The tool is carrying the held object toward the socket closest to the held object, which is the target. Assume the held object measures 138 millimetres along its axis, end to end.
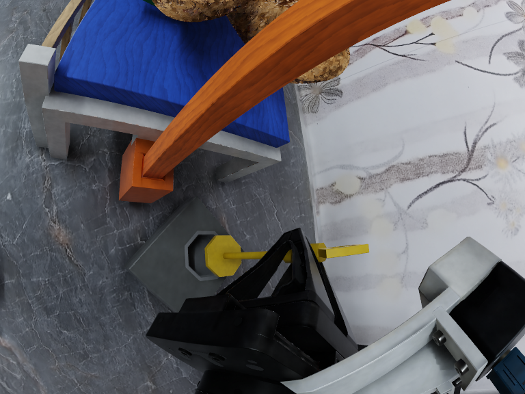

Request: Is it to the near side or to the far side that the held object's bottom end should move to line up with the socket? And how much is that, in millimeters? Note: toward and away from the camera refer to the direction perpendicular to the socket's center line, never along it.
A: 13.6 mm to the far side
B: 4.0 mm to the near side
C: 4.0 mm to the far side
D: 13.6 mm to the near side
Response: D
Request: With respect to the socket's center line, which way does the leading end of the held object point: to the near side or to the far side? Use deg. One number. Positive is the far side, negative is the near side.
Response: -1
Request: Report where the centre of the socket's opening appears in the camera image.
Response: (207, 255)
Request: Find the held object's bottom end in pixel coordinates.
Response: (222, 255)
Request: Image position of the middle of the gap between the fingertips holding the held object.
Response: (300, 243)
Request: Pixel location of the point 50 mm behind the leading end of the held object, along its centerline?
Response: (259, 255)
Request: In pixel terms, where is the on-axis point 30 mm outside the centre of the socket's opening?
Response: (225, 255)
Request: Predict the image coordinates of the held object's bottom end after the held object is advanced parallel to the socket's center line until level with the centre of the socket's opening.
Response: (219, 255)
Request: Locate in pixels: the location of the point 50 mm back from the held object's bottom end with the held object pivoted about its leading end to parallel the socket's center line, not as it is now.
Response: (258, 255)
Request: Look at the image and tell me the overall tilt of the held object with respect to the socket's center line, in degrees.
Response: 1°
